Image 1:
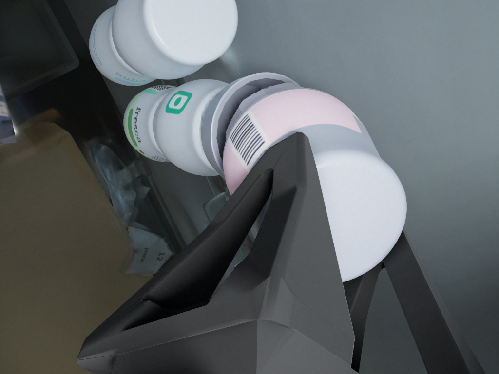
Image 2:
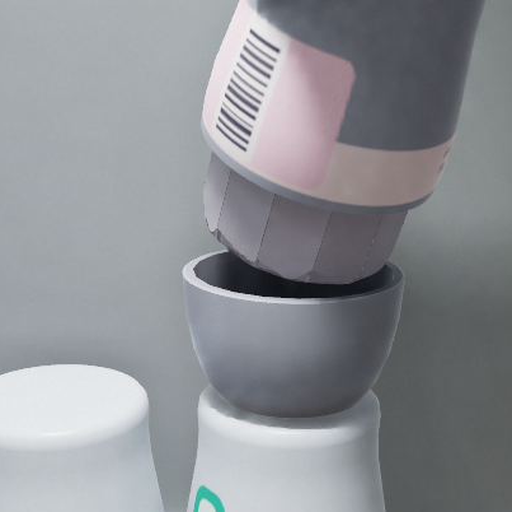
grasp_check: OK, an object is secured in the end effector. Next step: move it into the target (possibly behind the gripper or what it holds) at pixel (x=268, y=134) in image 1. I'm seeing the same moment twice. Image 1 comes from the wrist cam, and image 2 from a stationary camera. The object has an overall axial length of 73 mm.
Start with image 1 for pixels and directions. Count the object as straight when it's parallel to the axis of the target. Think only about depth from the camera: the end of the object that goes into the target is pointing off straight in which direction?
Away from the camera
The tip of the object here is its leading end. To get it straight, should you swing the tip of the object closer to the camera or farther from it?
closer
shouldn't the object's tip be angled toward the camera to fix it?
yes
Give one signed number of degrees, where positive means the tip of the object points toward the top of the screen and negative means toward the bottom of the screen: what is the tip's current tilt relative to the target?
20
